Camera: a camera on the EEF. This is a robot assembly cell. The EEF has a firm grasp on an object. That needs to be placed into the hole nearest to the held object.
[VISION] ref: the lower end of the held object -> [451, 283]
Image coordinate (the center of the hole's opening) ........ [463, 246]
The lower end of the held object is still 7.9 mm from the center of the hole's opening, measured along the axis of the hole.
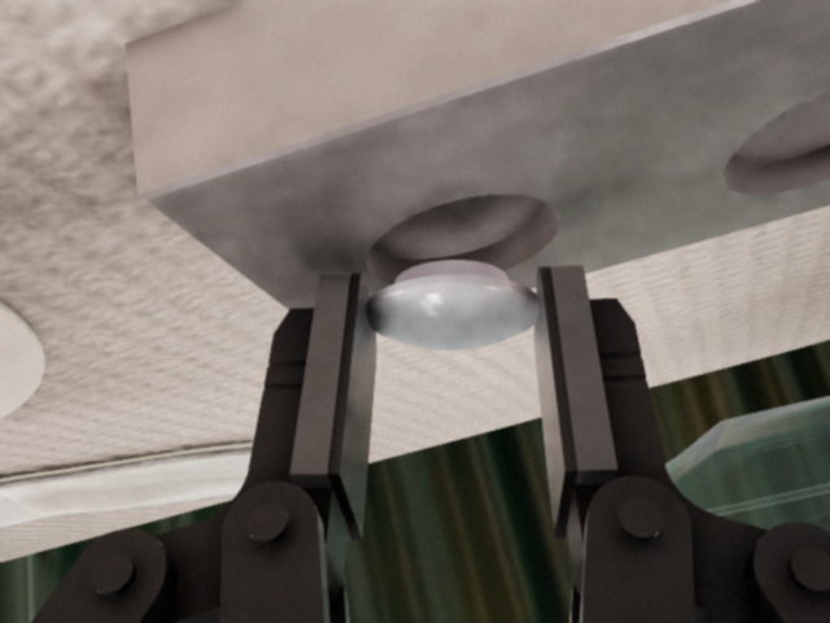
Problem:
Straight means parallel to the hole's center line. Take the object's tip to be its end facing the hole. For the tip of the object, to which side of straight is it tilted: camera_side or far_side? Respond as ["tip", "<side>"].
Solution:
["tip", "far_side"]
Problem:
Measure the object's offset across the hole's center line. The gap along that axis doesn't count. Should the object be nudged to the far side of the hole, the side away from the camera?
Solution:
Yes
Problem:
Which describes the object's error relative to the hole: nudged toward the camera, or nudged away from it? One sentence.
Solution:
It's nudged toward the camera.
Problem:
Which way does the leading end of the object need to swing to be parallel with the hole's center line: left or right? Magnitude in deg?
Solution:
11° left
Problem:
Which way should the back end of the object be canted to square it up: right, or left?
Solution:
It should be canted right.
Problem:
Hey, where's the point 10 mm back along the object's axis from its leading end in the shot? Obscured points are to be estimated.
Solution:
[453, 339]
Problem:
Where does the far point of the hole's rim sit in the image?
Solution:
[471, 281]
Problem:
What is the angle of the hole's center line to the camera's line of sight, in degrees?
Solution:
66
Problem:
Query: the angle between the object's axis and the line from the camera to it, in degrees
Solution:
67
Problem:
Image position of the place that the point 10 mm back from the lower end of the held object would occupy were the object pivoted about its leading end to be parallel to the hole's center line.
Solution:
[464, 338]
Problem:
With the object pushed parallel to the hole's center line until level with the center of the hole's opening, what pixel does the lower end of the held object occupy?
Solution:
[441, 242]
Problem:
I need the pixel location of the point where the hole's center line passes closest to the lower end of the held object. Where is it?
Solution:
[473, 286]
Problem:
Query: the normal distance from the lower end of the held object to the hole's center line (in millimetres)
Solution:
5
